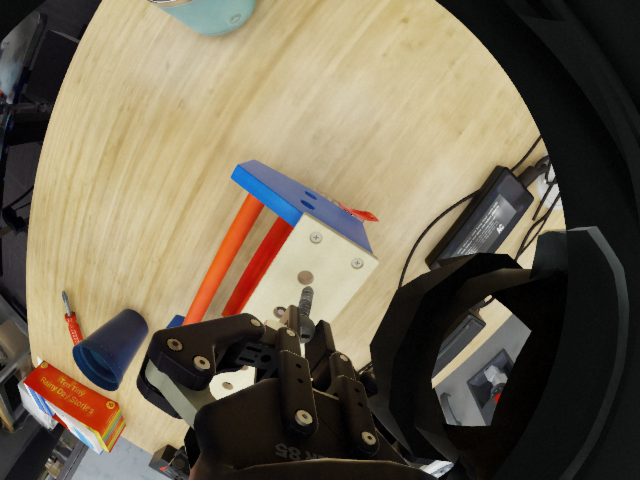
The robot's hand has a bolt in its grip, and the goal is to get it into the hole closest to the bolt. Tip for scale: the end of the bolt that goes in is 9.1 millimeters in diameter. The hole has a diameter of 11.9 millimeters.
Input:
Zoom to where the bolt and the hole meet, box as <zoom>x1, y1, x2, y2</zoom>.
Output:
<zoom>270, 260, 370, 360</zoom>
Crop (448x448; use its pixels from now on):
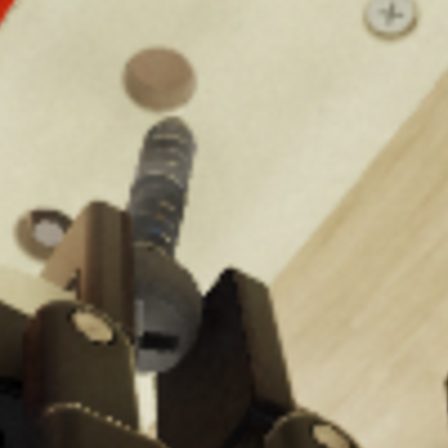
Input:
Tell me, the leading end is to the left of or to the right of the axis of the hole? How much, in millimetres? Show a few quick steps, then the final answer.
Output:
Leading end at [173, 129], hole at [159, 80]
Gap along the axis ≈ 9.8 mm
Pushed straight in, it lands at [177, 102]
Its miss has a component of 21.4 px right
Scale that way ≈ 5.7 px/mm
Offset = 21.4 / 5.7 = 3.8 mm
Answer: right, 3.8 mm
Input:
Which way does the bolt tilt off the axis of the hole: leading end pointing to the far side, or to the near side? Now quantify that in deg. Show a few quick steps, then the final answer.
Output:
If it were straight, the bolt would be seen about 30° from end-on
It's seen about 37° from end-on
Its rear end leans 37 - 30 = 7° to the far side, so its leading end points to the near side
Answer: near side, 7°
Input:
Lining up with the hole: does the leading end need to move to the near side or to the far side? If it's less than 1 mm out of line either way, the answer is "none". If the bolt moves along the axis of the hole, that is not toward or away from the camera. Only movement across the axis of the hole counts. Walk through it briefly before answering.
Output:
Leading end at [173, 129], hole at [159, 80]
Gap along the axis ≈ 9.8 mm
Pushed straight in, it lands at [177, 102]
Its miss has a component of 18.0 px to the far side
Scale that way ≈ 5.01 px/mm
Offset = 18.0 / 5.01 = 3.6 mm
Answer: near side
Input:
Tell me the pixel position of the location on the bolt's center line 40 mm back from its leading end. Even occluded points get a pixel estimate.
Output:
[137, 287]
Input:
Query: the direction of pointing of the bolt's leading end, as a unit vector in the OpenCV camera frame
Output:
[0.10, -0.44, 0.89]
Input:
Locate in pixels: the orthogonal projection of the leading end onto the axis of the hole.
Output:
[154, 107]
